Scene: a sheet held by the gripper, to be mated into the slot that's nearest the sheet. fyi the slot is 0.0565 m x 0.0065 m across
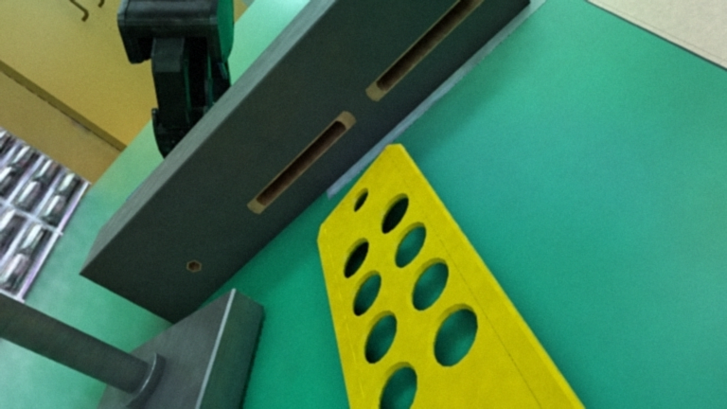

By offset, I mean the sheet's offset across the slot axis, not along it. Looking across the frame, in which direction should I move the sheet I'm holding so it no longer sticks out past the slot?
To the left.

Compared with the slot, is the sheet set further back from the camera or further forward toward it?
Further forward

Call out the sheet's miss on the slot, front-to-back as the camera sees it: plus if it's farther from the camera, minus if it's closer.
-2.9 mm

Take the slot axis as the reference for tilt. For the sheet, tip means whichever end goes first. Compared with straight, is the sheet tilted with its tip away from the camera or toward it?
It's tilted with its tip away from the camera.

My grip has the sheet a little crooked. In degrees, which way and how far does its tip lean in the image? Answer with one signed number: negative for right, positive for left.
3°

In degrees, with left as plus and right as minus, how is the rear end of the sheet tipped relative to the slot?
-3°

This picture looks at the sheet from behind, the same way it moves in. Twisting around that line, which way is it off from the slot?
Counterclockwise.

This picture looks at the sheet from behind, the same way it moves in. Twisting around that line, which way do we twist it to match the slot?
Clockwise.
